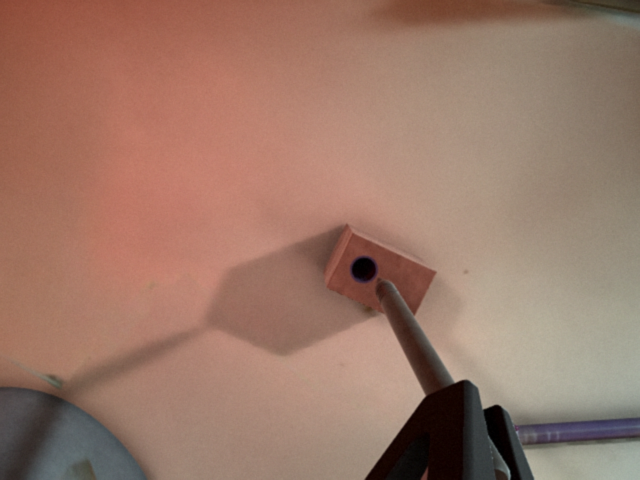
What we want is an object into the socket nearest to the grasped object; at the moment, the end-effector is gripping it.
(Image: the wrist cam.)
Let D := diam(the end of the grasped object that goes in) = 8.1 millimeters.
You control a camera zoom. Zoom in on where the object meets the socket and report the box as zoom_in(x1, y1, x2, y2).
zoom_in(320, 230, 420, 330)
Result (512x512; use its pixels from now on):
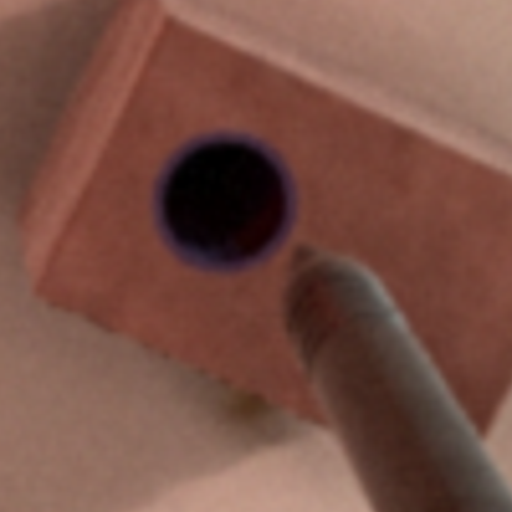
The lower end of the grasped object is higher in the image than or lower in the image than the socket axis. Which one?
Lower
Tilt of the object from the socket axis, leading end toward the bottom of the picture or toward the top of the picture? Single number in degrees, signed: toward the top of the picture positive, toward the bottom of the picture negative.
+4
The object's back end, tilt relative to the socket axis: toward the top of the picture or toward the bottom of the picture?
Down
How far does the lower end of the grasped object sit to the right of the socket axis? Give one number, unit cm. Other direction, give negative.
+0.51
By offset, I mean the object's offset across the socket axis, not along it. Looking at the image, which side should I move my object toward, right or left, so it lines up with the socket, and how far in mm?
Left, 5.1 mm
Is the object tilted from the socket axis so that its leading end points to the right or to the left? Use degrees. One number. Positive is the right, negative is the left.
-1
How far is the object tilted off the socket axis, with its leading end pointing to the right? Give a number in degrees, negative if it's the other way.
-1
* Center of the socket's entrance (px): [224, 202]
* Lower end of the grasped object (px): [298, 247]
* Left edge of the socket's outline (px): [162, 202]
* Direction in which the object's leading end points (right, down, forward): [-0.06, -0.22, 0.97]
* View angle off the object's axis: 19°
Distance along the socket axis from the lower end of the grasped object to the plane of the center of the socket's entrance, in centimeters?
Hard to tell from nearly end-on: probably 0.00 to 1.40 cm. A side view would help.
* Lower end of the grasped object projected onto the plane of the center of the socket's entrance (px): [285, 227]
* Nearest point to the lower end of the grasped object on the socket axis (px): [235, 221]
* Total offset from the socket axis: 0.55 cm
